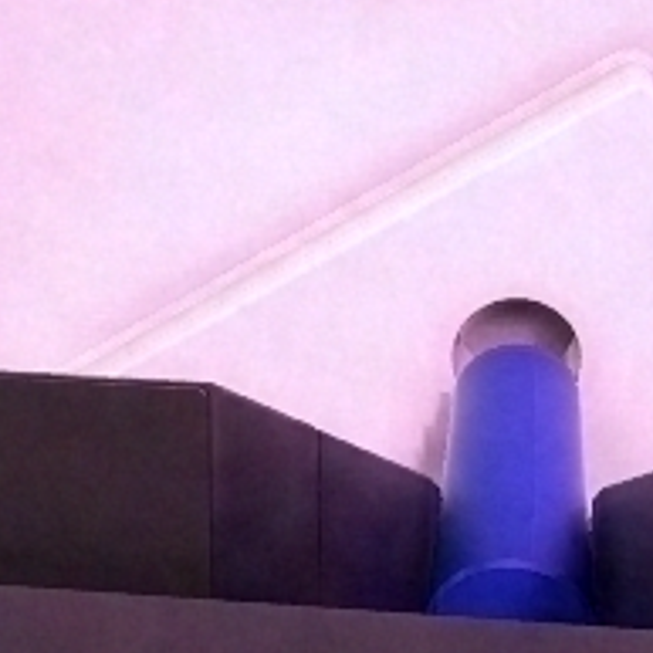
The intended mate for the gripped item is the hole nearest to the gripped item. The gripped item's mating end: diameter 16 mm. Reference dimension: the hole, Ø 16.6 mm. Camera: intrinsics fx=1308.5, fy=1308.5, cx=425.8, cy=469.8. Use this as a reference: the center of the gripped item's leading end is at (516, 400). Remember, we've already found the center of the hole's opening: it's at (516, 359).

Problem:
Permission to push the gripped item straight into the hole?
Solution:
No. Shift the gripped item 1.9 mm toward the viewer. Then push it straight in.
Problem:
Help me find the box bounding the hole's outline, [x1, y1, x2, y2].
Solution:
[452, 299, 581, 417]
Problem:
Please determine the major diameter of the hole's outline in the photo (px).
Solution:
129 px
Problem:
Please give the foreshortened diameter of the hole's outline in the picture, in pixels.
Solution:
117 px
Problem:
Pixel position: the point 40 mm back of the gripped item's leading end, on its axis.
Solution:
(510, 578)
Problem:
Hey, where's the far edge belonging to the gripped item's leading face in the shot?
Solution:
(514, 455)
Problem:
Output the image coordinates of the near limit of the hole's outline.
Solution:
(518, 298)
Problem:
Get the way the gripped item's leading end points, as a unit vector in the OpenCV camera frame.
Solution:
[0.07, -0.49, 0.87]
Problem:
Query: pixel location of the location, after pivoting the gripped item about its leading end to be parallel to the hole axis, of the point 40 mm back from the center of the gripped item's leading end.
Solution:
(511, 574)
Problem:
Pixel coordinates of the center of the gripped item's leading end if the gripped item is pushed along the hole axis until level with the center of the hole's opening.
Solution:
(517, 373)
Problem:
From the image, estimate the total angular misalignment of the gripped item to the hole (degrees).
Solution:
1 degree
